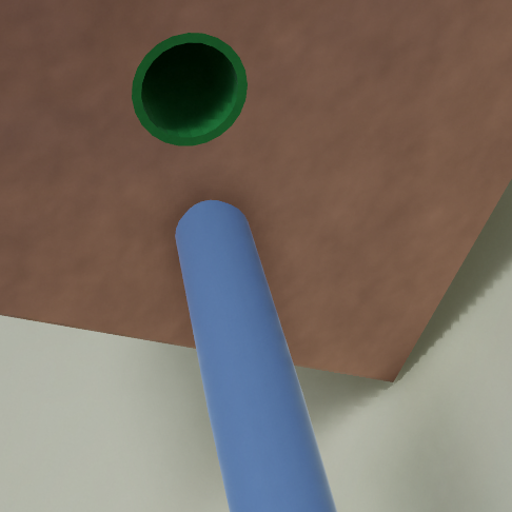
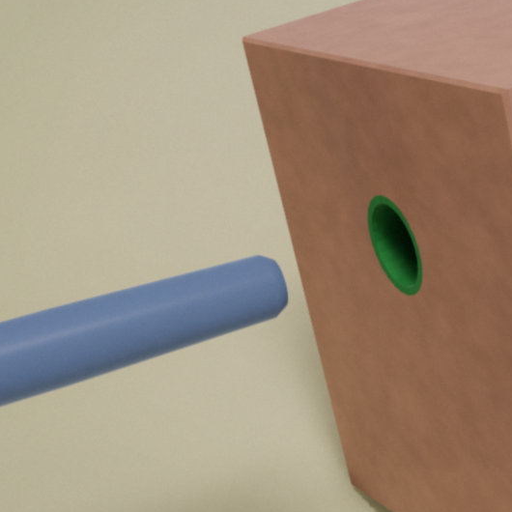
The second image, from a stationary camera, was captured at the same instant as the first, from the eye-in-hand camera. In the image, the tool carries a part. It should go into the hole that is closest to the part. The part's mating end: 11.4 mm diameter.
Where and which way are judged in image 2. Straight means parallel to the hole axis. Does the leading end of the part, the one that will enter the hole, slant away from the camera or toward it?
toward
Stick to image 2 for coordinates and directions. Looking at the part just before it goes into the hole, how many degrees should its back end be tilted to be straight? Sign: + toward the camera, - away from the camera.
+3°
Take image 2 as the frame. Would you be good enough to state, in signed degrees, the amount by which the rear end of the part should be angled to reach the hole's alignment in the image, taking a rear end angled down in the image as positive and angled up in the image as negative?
+4°
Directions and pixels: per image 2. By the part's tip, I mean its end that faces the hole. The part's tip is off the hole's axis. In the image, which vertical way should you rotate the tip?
Up
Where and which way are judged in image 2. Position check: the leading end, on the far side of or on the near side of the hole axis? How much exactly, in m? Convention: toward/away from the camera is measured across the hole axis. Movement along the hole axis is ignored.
0.0096 m to the far side
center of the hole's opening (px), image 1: (190, 91)
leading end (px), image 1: (210, 224)
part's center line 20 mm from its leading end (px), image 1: (235, 326)
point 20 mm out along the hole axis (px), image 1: (226, 175)
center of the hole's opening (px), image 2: (394, 245)
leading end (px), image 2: (278, 282)
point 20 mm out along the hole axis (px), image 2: (276, 290)
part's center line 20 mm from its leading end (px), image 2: (153, 319)
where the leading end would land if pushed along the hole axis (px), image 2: (369, 248)
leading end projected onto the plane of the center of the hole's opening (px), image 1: (183, 157)
